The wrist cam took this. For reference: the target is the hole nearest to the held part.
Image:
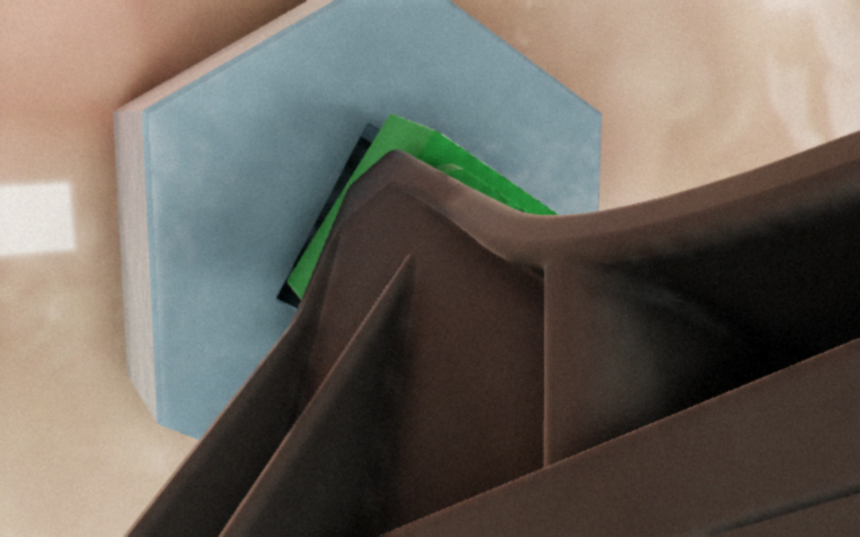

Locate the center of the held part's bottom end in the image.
(414, 243)

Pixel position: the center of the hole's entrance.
(401, 254)

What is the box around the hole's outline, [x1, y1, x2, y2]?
[274, 121, 514, 377]

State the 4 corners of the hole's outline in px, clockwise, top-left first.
(367, 121), (514, 213), (432, 377), (274, 300)

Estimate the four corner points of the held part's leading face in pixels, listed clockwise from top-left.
(390, 112), (532, 208), (436, 361), (285, 281)

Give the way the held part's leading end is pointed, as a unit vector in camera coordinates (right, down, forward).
[-0.37, -0.28, 0.88]

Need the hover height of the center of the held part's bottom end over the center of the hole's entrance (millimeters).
3.2 mm

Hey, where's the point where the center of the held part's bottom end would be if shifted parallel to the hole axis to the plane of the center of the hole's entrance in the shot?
(406, 241)

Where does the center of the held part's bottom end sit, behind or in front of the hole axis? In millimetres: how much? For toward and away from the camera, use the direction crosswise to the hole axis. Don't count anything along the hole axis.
behind, 0.2 mm

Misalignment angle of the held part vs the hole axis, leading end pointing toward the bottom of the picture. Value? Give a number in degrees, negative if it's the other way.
-8.5

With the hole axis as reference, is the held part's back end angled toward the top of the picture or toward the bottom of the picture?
down

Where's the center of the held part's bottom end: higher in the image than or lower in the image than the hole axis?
higher

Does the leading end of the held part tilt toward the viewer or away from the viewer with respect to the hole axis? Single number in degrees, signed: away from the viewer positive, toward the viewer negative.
1.6

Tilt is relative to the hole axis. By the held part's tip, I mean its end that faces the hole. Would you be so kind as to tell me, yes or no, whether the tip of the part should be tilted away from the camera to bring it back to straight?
No

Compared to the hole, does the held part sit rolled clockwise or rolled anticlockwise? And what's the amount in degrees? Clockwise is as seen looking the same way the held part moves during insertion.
clockwise, 1.3°

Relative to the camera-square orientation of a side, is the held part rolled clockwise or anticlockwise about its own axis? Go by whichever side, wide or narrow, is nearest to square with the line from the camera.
anticlockwise
